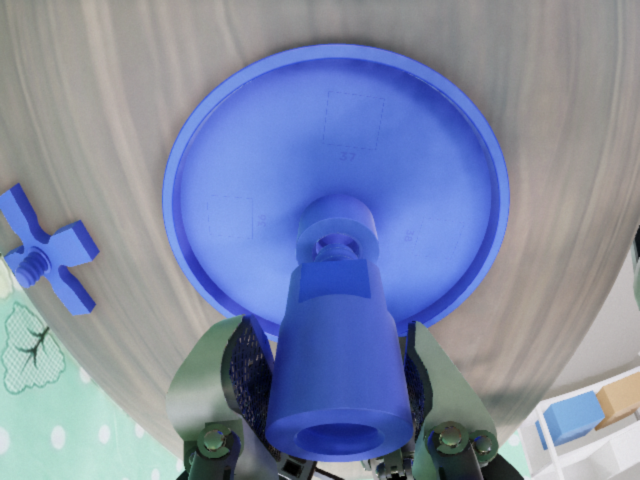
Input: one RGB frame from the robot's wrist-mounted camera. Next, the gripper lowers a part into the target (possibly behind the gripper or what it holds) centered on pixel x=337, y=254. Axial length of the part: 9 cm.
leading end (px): (336, 256)
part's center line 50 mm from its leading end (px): (338, 337)
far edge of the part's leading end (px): (336, 271)
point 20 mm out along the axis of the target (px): (338, 280)
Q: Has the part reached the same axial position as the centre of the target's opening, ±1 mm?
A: no
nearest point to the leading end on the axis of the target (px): (337, 265)
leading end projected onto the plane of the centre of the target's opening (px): (335, 246)
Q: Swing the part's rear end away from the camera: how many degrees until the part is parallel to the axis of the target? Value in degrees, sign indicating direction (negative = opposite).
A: 1
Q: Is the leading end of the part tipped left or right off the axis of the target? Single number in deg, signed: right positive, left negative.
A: 0
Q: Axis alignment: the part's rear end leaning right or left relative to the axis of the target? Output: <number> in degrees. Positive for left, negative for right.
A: 0
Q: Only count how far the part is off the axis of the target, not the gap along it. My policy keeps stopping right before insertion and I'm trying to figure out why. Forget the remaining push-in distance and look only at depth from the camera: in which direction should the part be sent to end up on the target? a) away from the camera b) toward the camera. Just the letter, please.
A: a
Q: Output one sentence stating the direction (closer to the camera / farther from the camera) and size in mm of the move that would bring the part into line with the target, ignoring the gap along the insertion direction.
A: Move it 5.4 mm farther from the camera.
